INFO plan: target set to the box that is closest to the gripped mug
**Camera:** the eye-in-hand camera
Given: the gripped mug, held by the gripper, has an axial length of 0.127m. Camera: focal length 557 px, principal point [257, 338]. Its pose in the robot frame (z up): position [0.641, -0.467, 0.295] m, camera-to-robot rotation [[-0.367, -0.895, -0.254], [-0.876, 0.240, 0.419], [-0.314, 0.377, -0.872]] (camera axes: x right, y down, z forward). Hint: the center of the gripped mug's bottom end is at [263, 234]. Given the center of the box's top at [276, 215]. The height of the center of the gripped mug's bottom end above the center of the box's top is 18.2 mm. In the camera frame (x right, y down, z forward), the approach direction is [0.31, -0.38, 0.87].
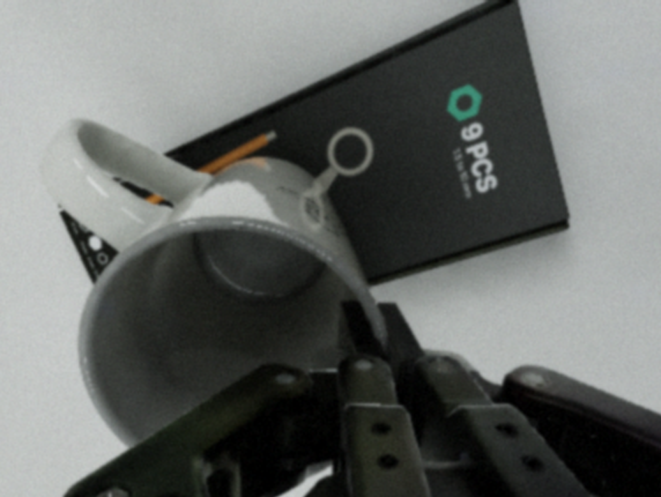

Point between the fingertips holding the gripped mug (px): [365, 331]
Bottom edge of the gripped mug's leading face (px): [263, 302]
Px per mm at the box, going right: 1.9
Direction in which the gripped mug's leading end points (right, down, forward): [0.08, -0.46, 0.89]
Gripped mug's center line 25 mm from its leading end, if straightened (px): [245, 246]
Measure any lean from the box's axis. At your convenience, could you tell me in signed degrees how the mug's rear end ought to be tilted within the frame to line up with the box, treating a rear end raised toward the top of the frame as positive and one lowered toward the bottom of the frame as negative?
+4°
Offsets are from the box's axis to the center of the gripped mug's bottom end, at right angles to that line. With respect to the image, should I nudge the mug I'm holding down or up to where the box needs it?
up
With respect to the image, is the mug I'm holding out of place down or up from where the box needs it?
down
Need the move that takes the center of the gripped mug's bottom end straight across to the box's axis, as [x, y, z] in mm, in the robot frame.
[4.5, -3.3, 0.0]
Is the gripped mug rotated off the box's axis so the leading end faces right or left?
Left
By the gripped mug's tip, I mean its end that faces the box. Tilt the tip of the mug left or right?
Right
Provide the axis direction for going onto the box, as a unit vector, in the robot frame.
[0.00, 0.00, -1.00]
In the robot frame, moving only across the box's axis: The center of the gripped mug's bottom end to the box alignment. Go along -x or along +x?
+x
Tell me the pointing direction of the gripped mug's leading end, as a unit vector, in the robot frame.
[0.16, 0.19, -0.97]
